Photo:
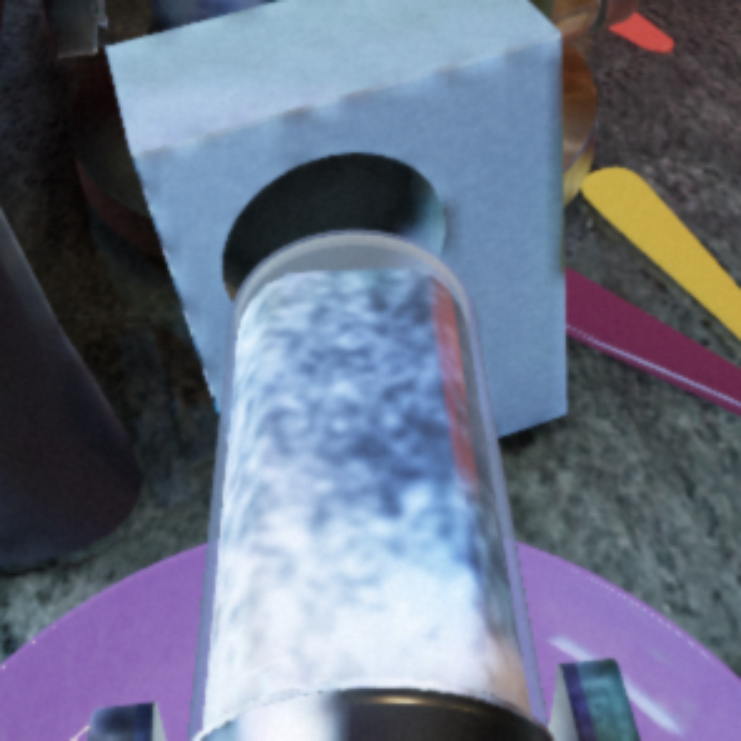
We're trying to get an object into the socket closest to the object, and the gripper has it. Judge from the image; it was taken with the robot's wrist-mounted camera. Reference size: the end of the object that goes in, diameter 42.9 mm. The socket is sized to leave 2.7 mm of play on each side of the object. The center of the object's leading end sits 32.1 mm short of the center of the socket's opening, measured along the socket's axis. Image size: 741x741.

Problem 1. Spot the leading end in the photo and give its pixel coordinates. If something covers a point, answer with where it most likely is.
(352, 316)
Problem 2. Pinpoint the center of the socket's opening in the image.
(336, 251)
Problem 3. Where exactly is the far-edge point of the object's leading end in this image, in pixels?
(385, 393)
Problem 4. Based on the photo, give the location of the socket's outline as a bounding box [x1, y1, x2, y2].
[221, 153, 444, 339]
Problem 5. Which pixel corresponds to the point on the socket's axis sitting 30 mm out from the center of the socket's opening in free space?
(381, 348)
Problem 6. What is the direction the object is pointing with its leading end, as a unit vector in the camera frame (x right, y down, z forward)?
[-0.03, -0.60, 0.80]
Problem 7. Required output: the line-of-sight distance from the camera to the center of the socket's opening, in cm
21.6 cm
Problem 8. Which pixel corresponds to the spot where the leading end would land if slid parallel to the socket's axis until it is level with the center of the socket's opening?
(306, 212)
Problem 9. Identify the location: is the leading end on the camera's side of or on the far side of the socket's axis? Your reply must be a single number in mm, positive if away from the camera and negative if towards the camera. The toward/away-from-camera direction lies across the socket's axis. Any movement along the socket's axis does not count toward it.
-12.8
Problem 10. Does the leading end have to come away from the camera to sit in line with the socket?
Yes
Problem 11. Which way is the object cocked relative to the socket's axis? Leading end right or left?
Right
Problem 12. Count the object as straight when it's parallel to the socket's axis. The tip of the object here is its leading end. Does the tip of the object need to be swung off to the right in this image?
No.
